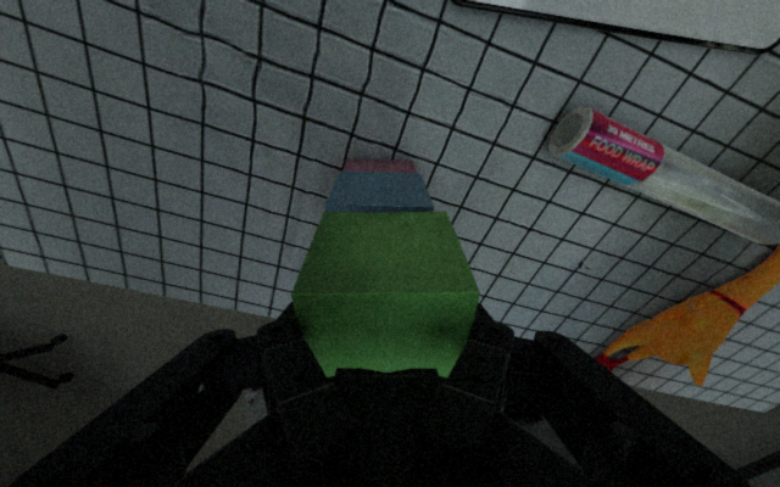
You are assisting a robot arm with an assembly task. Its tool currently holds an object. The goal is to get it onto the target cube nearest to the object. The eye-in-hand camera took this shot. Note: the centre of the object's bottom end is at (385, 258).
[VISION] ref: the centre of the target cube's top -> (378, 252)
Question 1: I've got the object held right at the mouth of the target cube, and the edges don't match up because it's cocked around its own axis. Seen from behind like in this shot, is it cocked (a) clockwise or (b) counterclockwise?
b
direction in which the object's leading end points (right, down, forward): [-0.02, -0.54, 0.84]
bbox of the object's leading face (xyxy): [323, 210, 446, 298]
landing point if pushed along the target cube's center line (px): (385, 248)
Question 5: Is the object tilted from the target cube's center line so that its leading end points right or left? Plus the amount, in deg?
0°
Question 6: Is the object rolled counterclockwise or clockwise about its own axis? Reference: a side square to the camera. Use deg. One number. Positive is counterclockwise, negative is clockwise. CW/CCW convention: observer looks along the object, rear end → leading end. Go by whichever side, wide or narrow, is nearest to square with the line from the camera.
-1
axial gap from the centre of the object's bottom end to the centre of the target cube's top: 12.3 mm
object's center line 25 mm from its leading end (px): (385, 283)
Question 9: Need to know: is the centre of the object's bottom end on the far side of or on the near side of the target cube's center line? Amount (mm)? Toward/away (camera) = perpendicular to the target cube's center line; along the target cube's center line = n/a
3.5 mm to the near side
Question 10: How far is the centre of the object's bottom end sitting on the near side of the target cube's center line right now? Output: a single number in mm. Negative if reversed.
3.5
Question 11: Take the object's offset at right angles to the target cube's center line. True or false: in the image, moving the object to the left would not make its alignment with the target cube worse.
True
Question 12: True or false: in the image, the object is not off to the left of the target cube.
True
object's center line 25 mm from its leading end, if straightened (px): (385, 283)
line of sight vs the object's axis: 36°
